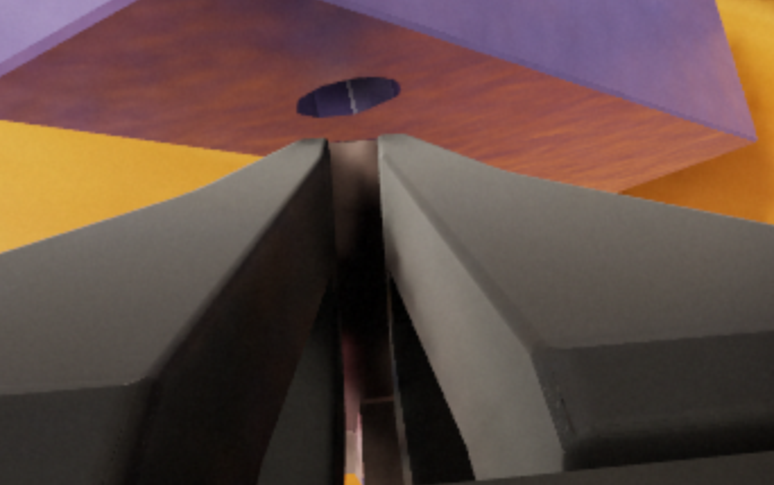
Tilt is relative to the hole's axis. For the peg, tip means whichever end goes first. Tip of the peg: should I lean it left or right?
Left.
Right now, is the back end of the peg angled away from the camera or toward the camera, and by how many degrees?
Away from the camera, 18 degrees
